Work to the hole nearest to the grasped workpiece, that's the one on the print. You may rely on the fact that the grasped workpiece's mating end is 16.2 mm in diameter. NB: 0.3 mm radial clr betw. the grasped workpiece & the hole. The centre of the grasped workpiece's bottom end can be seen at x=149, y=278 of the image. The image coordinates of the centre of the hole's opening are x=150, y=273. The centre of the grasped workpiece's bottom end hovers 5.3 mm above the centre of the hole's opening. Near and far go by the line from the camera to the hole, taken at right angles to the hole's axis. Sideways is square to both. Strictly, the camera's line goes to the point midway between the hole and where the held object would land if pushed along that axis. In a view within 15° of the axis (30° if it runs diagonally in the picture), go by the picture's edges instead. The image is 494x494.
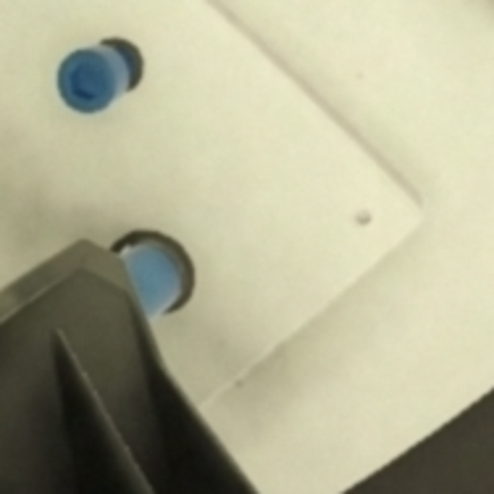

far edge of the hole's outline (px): x=132, y=298
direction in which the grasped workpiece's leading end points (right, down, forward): [0.47, -0.13, 0.87]
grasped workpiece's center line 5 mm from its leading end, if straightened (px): x=142, y=287
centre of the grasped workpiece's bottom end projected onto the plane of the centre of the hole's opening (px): x=156, y=268
